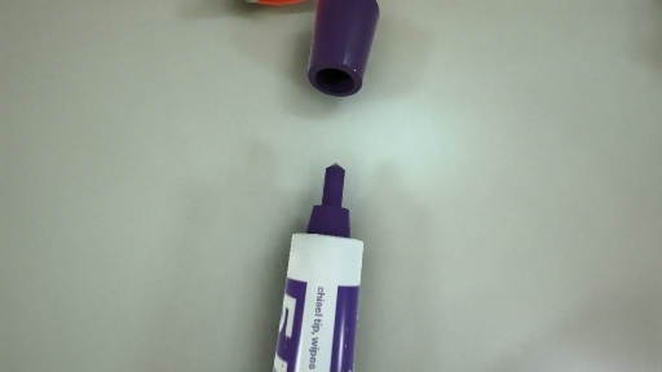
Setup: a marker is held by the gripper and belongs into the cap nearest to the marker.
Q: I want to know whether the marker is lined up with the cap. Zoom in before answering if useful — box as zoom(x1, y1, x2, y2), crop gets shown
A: zoom(190, 40, 460, 310)
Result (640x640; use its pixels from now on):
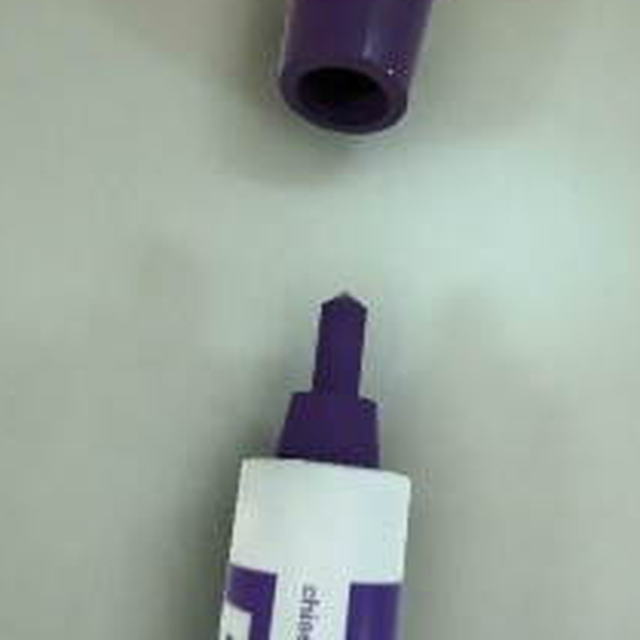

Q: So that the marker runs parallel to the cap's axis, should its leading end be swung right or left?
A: Right

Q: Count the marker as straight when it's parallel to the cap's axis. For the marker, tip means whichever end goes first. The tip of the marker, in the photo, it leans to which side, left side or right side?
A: left
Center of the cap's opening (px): (342, 98)
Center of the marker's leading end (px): (346, 290)
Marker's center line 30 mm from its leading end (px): (314, 582)
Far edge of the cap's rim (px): (338, 124)
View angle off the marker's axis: 71.3°
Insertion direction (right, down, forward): [0.17, -0.96, 0.23]
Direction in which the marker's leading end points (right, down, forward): [0.11, -0.97, 0.24]
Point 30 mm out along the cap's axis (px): (294, 341)
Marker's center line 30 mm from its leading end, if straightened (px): (294, 579)
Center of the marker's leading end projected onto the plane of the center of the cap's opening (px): (380, 99)
